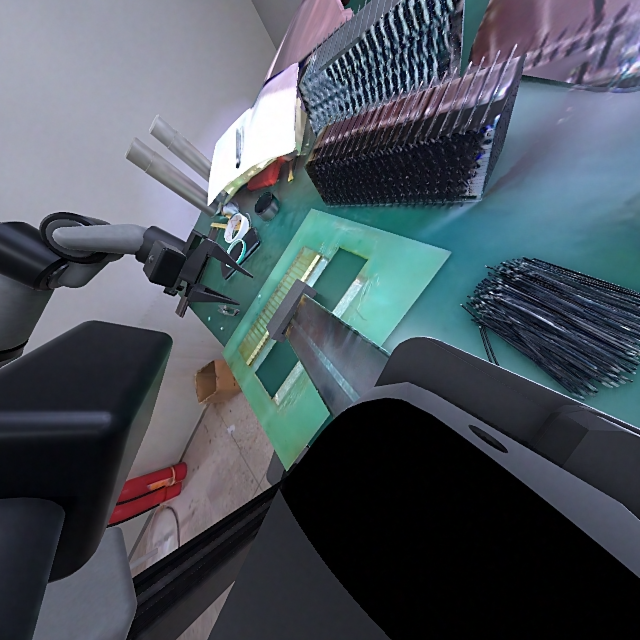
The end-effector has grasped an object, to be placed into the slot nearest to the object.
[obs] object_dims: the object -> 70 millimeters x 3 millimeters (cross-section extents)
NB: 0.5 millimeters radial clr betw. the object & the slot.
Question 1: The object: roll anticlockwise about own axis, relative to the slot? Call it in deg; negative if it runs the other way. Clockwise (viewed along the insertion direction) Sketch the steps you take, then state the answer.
Across its leading end, its midline runs from (285, 335) to (304, 293)
Matched to the slot, that would run from (282, 334) to (307, 295)
So it's rolled about 10° anticlockwise
=> 10

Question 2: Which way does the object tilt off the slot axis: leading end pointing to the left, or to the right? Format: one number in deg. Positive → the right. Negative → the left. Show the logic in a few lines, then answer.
Leading end at (294, 314)
50 mm back along its center line: (305, 327)
If it were straight, that would be at (306, 328)
The difference has a component of 0.8 px to the left
At about 0.75 px/mm, that's 0.8 / 0.75 = 1.1 mm
Its back end leans asin(1.1 / 50) = 1° that way, so its leading end points to the right
=> 1

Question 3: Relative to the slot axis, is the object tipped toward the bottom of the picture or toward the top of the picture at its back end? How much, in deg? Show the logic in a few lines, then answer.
Leading end at (294, 314)
50 mm back along its center line: (305, 327)
If it were straight, that would be at (306, 328)
The difference has a component of 0.8 px toward the top of the picture
At about 0.71 px/mm, that's 0.8 / 0.71 = 1.1 mm
Its back end leans asin(1.1 / 50) = 1° that way, so its leading end points toward the bottom of the picture
=> 1° up
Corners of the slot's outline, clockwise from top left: (306, 295), (308, 296), (283, 335), (281, 334)

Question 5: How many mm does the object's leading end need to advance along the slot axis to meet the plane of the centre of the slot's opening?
Hard to tell at this size: roughly 0 to 23 mm. A closer look would help.
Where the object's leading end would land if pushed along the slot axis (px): (294, 314)
